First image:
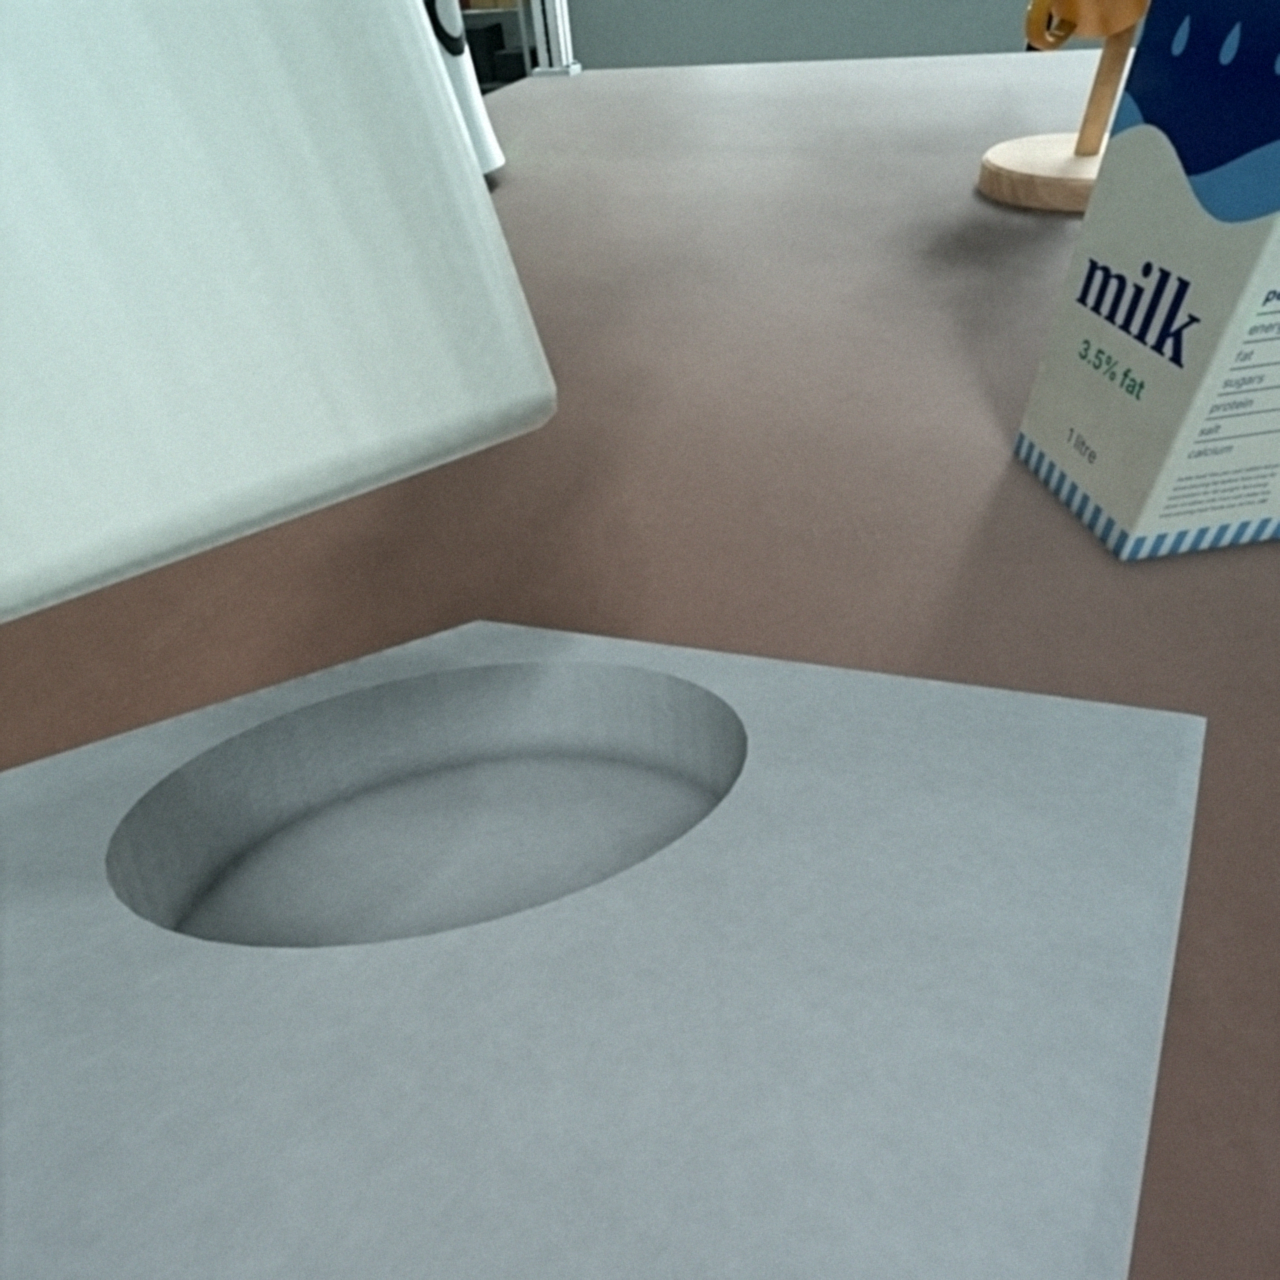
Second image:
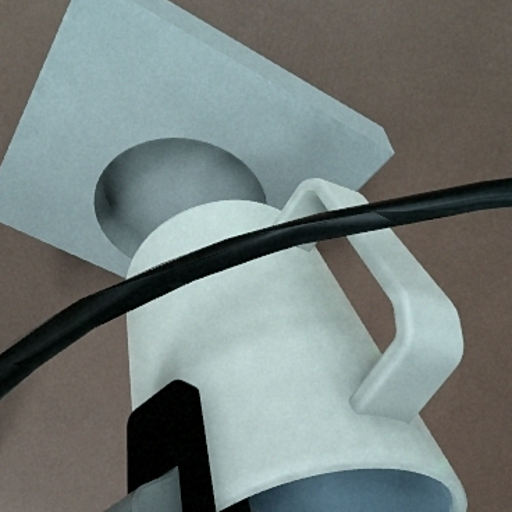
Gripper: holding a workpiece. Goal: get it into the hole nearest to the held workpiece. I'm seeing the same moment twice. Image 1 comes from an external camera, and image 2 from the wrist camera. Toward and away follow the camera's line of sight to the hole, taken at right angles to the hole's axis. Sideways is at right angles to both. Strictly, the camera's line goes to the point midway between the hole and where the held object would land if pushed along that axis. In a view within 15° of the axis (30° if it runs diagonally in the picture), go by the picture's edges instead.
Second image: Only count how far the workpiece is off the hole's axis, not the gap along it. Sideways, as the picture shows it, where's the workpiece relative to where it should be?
Too far right
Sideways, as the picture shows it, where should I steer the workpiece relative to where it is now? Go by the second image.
Further left
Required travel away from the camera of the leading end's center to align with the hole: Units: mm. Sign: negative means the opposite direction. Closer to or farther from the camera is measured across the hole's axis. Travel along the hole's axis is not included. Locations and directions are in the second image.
-4.9
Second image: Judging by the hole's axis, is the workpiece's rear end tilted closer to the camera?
Yes
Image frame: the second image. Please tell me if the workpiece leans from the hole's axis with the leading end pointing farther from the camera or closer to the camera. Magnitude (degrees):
5° farther
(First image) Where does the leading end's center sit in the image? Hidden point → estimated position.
(296, 516)
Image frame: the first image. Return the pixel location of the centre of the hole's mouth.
(453, 752)
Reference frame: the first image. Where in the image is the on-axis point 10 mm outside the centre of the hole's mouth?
(442, 683)
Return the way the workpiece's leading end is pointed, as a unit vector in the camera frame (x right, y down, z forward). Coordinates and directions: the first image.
[0.33, 0.90, 0.29]
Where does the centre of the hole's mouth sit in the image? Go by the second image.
(179, 212)
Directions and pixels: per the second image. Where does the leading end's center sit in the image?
(220, 276)
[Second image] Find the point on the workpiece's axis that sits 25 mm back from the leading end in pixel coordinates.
(234, 321)
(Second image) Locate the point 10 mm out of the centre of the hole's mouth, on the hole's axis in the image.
(177, 226)
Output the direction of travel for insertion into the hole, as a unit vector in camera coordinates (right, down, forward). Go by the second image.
[0.09, -0.58, 0.81]
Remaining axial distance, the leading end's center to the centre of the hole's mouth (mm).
32.9 mm
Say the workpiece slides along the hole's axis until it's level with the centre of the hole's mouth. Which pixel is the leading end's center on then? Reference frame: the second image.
(222, 224)
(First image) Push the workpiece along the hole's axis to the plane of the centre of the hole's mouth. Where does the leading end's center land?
(343, 737)
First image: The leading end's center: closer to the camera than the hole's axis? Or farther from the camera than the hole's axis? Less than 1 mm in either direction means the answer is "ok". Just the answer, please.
Farther
